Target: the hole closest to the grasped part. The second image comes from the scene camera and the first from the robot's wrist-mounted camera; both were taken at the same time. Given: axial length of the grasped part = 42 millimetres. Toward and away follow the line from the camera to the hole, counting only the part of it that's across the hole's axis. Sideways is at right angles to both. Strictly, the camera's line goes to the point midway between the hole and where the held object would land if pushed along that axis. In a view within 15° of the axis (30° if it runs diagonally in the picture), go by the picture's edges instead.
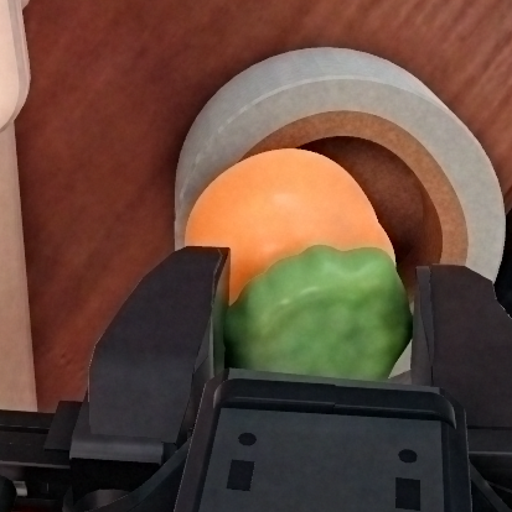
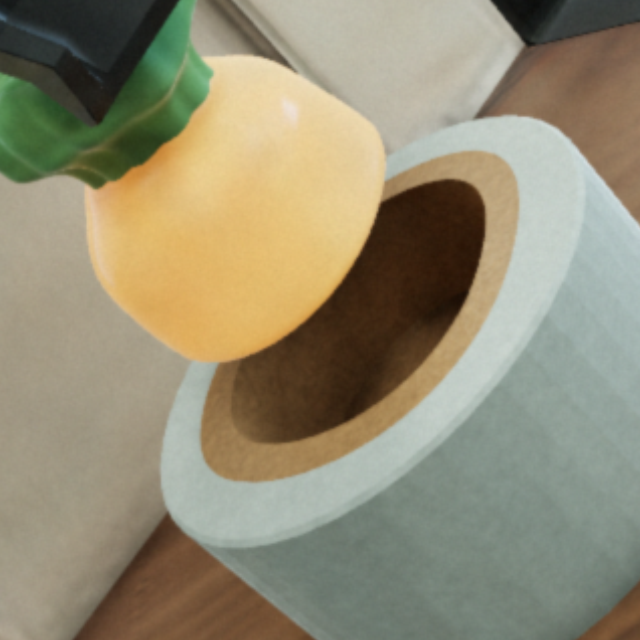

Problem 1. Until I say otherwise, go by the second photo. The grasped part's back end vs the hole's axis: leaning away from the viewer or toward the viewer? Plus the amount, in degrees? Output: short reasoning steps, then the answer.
If it were straight, the grasped part would be seen about 68° from end-on
It's seen about 62° from end-on
Its back end leans 68 - 62 = 6° toward the viewer, so its leading end points away from the viewer
Final answer: Toward, 6 deg
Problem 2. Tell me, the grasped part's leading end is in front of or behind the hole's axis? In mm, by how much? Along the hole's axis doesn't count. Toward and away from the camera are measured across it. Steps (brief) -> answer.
The second photo: leading end at (282, 239), hole at (357, 303)
The first photo: leading end at (283, 239), hole at (339, 236)
Let g be the gap along the axis, d the offset away from the second photo's camera, and s the offset to the right in the second photo
s ≈ -1.0 mm
In the second photo it looks 13.0 mm out along the axis: 0.89 g + 0.45 d = 13.0
In the first photo it looks -10.3 mm across the axis (right is positive): -0.78 d + 0.62 s = -10.3
Solving: g = 8.3 mm, d = 12.4 mm
Final answer: Behind, 12.4 mm
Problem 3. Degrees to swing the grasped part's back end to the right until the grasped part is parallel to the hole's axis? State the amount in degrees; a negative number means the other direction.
+5
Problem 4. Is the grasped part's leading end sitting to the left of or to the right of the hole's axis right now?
Left
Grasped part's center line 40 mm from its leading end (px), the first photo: (322, 346)
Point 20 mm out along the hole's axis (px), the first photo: (353, 272)
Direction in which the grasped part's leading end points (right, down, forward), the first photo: [-0.04, -0.34, 0.94]
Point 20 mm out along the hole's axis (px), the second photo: (251, 196)
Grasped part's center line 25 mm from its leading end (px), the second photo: (142, 124)
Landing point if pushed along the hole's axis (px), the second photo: (322, 279)
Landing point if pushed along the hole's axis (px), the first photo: (279, 225)
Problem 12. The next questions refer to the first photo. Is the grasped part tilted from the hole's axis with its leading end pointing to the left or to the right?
Left
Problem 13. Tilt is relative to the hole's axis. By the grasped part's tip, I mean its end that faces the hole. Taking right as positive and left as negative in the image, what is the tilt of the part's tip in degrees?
-2°
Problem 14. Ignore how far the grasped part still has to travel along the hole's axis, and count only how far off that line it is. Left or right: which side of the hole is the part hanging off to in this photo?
left
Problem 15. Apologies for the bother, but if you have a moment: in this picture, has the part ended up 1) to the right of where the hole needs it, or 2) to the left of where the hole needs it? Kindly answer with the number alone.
2
